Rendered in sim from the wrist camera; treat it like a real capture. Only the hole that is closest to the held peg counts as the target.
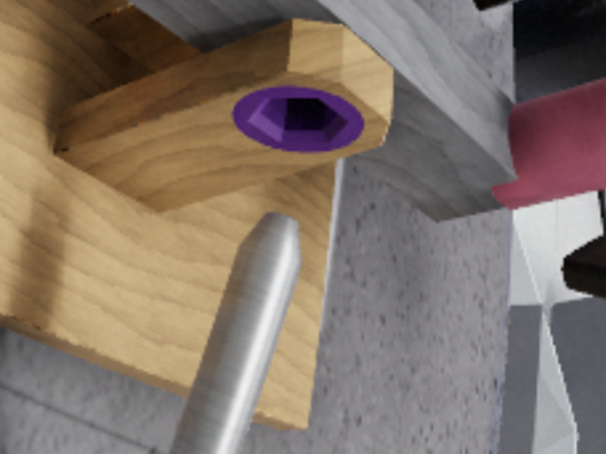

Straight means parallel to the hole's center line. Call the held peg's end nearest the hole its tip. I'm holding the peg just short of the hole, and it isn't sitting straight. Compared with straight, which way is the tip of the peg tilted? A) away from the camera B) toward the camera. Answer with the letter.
B
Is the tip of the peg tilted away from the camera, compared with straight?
No
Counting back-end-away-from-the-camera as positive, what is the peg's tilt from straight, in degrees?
13 degrees
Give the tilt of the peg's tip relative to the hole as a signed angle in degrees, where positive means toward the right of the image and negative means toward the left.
+10°
